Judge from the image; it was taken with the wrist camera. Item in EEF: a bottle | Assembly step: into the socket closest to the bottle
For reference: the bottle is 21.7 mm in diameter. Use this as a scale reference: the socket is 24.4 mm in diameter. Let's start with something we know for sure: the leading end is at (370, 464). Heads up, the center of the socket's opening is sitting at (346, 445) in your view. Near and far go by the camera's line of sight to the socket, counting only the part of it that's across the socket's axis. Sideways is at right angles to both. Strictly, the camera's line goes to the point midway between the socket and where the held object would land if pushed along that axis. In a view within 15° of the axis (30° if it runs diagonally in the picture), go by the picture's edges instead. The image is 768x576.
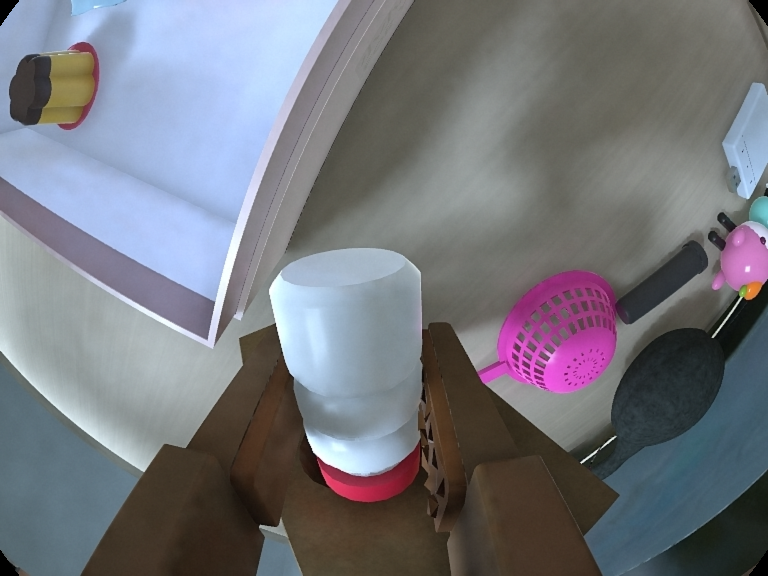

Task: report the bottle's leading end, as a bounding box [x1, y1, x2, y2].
[322, 429, 419, 504]
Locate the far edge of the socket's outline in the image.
(332, 411)
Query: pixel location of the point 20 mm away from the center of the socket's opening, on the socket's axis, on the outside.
(321, 391)
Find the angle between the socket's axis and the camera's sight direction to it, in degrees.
37
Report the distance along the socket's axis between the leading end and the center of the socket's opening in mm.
4.2 mm
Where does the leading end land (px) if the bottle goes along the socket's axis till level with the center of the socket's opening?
(374, 472)
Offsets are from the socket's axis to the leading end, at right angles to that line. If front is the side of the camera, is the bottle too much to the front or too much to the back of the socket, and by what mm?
Too much to the front, 10.5 mm.
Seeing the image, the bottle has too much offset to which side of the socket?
The right
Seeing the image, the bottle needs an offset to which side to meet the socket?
The left
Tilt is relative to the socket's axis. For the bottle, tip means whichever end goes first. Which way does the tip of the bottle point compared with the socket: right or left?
Left
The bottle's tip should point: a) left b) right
b
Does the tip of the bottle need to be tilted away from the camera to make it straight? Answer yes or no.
yes
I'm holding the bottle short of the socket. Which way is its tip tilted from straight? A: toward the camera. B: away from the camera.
A
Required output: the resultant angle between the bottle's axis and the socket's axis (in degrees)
9
